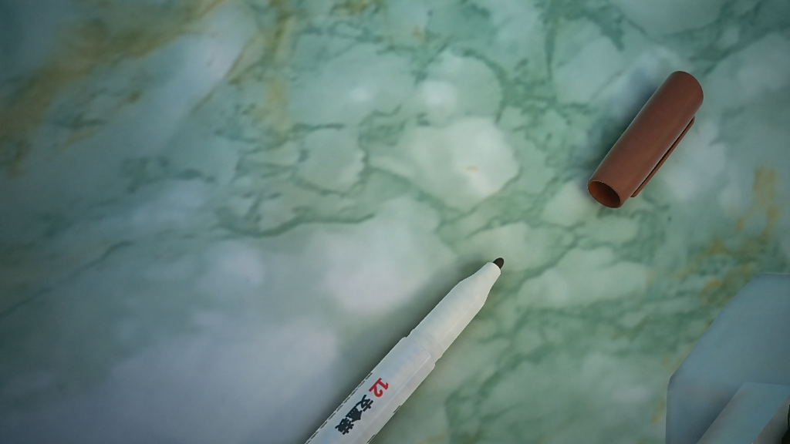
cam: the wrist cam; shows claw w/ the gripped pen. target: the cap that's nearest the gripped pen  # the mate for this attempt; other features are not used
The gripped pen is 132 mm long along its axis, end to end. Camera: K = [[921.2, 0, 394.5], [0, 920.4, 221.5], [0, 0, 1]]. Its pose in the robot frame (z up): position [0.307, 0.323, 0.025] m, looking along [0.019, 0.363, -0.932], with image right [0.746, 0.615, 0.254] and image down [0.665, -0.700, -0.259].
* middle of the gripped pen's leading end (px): (502, 258)
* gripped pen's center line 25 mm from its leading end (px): (439, 329)
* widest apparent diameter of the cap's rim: 37 px
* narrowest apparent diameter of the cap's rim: 18 px
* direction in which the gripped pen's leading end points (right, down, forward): [0.64, -0.65, 0.41]
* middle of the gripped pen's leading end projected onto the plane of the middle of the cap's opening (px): (573, 170)

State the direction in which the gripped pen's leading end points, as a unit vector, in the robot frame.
[0.06, 1.00, -0.05]

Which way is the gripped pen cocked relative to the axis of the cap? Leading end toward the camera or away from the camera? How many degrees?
4° away

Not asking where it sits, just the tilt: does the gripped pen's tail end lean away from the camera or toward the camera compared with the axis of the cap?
toward

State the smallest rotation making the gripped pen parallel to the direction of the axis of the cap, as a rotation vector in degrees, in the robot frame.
[4, 0, 3]

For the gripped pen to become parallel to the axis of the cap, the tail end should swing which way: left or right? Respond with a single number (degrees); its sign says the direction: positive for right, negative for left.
3

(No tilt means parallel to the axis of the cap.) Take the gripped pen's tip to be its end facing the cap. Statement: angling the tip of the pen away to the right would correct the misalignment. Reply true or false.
false

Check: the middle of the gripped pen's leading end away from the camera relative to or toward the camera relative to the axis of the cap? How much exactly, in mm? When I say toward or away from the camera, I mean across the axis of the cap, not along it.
0.4 mm toward

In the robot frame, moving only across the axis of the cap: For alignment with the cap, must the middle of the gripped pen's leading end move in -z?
no
